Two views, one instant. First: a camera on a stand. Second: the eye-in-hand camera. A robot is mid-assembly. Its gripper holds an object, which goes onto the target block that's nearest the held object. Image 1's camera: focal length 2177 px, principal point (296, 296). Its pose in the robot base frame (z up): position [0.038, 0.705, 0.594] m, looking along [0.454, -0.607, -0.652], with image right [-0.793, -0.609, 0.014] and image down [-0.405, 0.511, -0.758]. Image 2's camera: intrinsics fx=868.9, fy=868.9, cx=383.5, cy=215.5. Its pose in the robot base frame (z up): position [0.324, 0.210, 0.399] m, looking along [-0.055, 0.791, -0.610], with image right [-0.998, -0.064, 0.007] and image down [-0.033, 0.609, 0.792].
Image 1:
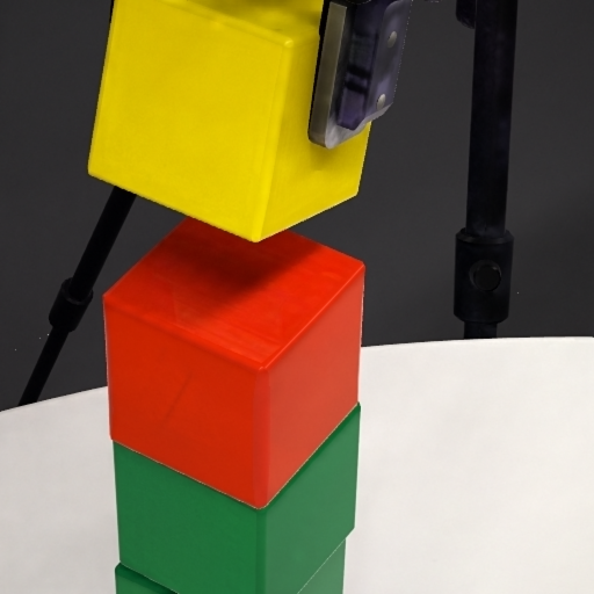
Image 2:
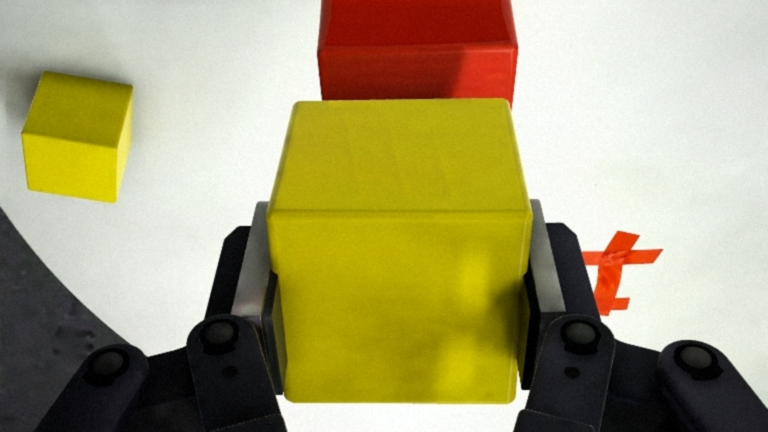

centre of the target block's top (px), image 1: (234, 277)
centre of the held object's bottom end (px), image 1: (223, 185)
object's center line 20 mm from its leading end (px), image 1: (237, 110)
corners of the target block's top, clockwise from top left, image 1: (98, 294), (207, 194), (368, 259), (264, 368)
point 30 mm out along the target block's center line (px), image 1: (234, 183)
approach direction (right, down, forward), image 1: [-0.01, 0.76, 0.65]
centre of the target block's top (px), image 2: (416, 119)
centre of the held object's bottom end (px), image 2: (400, 189)
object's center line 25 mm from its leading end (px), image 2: (401, 248)
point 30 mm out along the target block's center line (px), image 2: (420, 208)
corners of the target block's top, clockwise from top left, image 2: (315, 52), (519, 46), (503, 176), (330, 180)
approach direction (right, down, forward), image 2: [-0.01, -0.79, 0.61]
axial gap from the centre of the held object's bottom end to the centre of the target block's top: 25.7 mm
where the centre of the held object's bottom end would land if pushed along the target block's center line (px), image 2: (399, 113)
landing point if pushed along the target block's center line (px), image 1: (224, 265)
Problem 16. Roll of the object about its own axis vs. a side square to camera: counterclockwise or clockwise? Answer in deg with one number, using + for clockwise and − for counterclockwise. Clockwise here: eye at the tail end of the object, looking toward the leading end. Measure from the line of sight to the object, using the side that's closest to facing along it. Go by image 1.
29.0
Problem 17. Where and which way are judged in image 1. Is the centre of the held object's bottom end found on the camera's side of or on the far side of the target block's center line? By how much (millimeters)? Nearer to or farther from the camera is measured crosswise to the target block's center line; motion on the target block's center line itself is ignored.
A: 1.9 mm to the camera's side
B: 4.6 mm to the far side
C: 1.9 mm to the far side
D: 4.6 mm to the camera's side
B
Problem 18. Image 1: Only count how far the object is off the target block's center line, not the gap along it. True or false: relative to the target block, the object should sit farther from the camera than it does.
False
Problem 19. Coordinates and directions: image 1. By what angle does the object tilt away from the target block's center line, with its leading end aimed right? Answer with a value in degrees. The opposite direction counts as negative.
-10.1
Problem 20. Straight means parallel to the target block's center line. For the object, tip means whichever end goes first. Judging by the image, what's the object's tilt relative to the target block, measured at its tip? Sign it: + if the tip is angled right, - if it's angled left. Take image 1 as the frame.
-10.1°
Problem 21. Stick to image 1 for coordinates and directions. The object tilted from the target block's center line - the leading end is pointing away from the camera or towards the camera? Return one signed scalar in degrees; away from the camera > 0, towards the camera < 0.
-16.1
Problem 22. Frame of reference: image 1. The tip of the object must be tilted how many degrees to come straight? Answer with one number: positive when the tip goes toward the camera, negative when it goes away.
-16.1°
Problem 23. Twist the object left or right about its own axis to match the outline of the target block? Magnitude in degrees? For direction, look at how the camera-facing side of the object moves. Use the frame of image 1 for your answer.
right, 0.3°
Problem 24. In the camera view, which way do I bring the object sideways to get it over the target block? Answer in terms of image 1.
To the right
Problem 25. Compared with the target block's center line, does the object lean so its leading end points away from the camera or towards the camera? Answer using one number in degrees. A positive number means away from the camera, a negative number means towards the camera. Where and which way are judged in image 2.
18.9
